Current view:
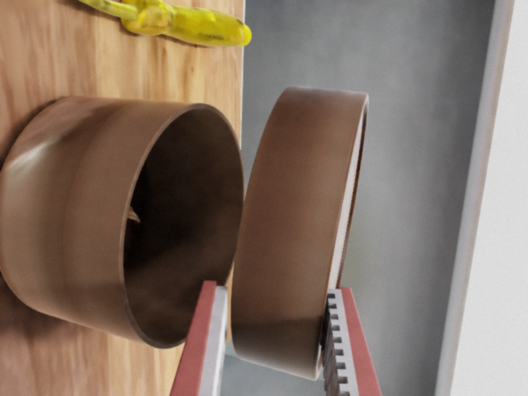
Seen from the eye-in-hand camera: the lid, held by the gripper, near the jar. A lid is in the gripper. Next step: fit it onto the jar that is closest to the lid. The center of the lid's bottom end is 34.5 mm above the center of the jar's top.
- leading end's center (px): (274, 221)
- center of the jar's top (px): (196, 226)
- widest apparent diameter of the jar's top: 249 px
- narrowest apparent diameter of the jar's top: 118 px
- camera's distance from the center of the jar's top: 20.0 cm
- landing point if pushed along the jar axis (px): (190, 208)
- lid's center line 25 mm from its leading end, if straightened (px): (341, 232)
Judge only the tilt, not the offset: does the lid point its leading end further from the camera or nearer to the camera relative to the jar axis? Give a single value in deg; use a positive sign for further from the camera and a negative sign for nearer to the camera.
-8.0
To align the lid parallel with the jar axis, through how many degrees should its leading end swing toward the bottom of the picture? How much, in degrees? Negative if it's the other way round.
+1.2
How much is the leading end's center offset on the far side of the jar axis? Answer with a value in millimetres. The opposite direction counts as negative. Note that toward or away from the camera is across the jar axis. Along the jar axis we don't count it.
-7.4
